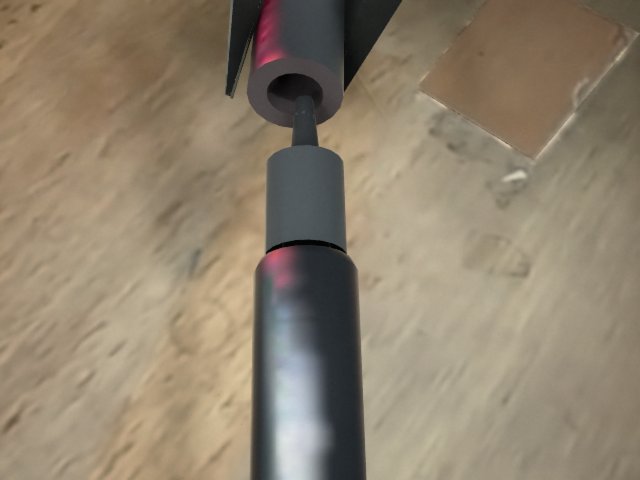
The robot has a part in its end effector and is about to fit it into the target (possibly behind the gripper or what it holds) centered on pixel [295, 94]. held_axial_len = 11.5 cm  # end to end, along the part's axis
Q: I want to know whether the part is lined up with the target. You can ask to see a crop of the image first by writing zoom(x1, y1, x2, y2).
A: zoom(160, 0, 450, 290)
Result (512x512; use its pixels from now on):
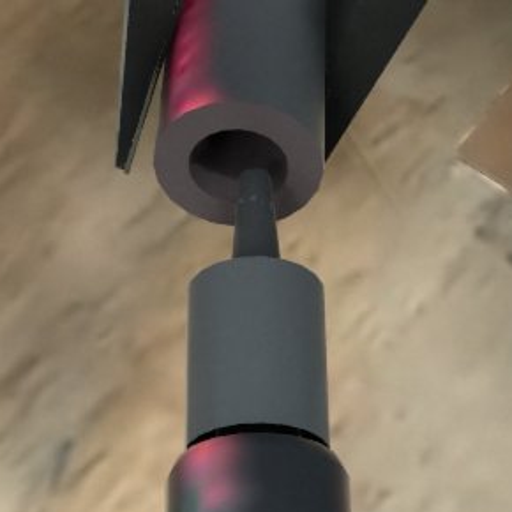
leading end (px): x=254, y=175
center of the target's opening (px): x=238, y=167
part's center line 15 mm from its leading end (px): x=256, y=320
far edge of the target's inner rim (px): x=236, y=203
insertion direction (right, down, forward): [0.03, -0.82, 0.57]
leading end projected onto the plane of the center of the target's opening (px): x=255, y=165

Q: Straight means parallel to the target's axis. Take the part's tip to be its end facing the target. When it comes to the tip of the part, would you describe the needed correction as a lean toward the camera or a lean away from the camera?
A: Away

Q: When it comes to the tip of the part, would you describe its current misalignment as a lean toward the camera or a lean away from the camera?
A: Toward

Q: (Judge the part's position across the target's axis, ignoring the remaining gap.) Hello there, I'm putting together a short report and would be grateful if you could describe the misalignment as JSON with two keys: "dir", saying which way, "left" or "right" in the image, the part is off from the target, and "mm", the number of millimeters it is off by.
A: {"dir": "right", "mm": 1.5}

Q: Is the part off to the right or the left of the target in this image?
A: The right

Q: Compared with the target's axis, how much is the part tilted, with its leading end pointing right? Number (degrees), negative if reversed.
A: -3

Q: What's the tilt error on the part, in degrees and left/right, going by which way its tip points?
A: 3° left

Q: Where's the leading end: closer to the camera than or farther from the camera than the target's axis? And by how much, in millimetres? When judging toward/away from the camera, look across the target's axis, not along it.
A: 0.4 mm closer

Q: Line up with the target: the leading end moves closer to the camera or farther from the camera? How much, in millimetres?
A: 0.4 mm farther
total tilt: 9°
